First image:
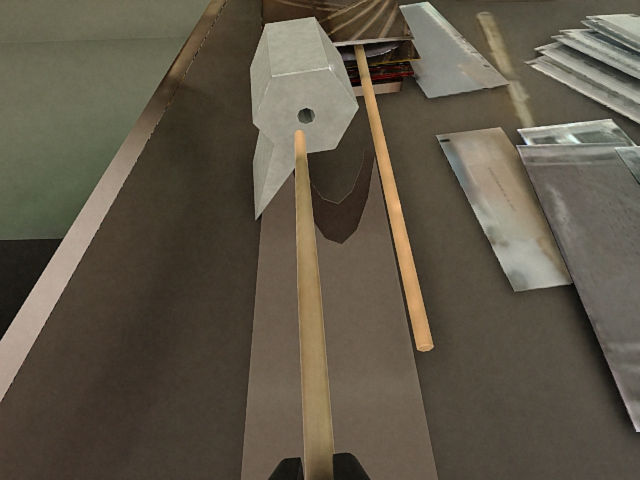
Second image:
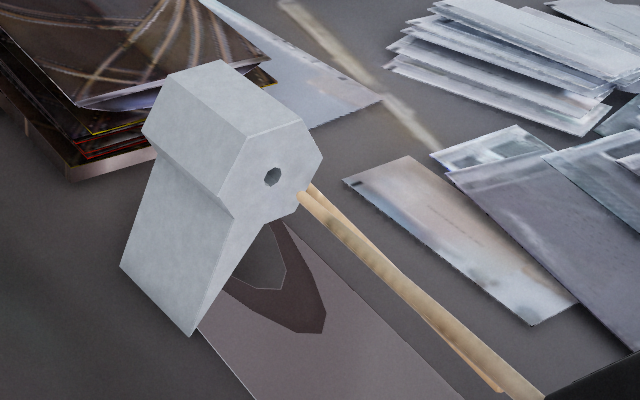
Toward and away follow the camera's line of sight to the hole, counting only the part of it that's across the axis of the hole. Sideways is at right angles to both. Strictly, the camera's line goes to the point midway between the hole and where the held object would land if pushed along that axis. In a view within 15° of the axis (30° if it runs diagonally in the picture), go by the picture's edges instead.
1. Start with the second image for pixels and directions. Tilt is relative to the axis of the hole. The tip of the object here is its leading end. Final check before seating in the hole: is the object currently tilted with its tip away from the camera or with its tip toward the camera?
It is tilted with its tip 3° away from the camera.

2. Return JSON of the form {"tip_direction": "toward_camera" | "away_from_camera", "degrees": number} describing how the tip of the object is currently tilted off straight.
{"tip_direction": "away_from_camera", "degrees": 3}

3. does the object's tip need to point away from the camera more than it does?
no

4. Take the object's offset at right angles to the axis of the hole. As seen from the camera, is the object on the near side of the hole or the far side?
near

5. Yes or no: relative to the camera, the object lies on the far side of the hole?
No

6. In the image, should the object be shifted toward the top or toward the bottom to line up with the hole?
Toward the bottom

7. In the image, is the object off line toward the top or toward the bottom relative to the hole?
Toward the top

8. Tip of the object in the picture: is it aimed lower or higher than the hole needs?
higher

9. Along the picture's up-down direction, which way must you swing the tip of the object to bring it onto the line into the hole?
Downward
